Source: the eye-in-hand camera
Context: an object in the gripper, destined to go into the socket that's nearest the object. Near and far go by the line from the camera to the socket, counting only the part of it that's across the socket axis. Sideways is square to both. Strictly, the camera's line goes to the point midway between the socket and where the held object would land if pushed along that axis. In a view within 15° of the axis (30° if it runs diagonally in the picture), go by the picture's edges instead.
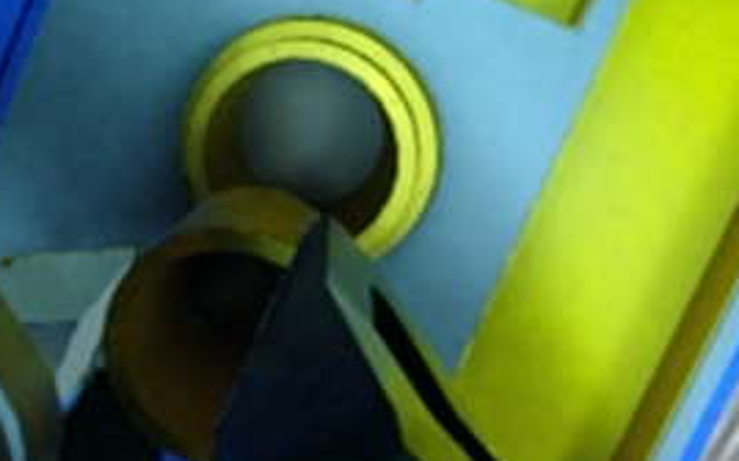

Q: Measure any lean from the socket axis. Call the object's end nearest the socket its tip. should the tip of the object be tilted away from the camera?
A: yes

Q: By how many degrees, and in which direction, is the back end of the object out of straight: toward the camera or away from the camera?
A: 5°, away from the camera

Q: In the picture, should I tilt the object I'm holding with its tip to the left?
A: No

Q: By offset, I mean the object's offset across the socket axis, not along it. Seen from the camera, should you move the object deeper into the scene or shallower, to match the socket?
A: Shallower
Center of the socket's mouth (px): (299, 155)
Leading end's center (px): (258, 268)
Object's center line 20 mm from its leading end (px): (240, 322)
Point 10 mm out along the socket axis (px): (294, 167)
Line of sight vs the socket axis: 15°
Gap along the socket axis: 19.5 mm
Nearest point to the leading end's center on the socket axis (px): (289, 179)
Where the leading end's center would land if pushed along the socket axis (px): (271, 235)
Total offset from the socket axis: 19.0 mm
